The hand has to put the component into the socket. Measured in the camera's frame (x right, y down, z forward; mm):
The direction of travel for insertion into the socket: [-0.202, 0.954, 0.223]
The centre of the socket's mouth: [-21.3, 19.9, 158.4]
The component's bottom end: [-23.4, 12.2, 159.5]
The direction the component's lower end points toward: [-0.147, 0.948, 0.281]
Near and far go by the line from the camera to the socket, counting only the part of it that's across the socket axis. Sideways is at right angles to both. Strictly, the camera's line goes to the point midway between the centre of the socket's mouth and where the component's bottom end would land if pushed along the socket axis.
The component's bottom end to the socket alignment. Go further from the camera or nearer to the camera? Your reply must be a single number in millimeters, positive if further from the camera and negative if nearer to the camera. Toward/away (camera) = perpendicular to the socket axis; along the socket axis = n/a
-3.0

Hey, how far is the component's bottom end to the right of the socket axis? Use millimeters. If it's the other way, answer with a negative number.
-3.3

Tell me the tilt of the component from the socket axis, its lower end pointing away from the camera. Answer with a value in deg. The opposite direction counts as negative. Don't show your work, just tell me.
+3.1

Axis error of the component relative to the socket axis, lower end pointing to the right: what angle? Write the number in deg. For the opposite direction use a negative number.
+3.4
